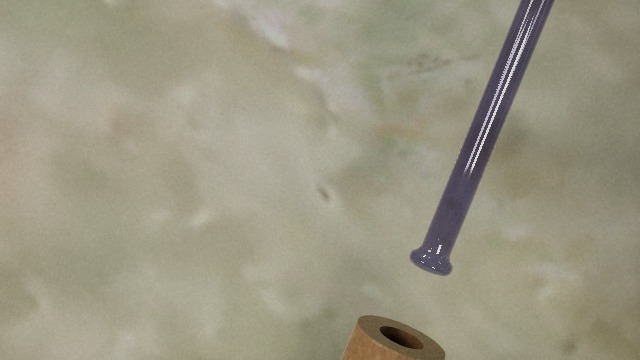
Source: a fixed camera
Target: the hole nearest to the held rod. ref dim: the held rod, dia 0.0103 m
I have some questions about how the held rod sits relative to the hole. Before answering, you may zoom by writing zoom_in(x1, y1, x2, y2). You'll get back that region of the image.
zoom_in(210, 0, 570, 360)
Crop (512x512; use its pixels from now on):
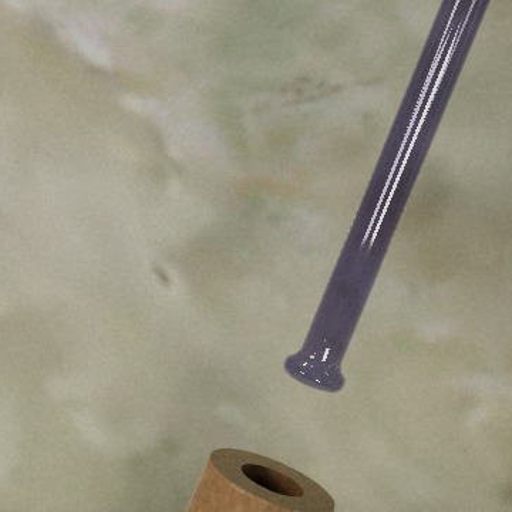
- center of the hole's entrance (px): [272, 480]
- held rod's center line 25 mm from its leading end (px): [369, 236]
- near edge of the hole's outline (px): [268, 489]
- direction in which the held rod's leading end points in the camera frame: [-0.35, 0.92, 0.17]
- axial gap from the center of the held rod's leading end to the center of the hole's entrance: 18.5 mm
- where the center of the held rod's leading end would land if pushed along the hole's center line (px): [266, 487]
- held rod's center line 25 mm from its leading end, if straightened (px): [370, 237]
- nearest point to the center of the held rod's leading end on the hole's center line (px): [315, 378]
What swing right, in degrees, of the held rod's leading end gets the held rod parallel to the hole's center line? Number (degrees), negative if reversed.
-0.5
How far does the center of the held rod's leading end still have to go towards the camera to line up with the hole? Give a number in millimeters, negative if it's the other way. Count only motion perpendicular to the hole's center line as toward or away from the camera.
-4.5
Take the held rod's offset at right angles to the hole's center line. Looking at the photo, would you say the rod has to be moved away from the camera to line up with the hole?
Yes
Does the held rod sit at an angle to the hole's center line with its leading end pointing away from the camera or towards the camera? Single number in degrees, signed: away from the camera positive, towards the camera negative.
-1.0
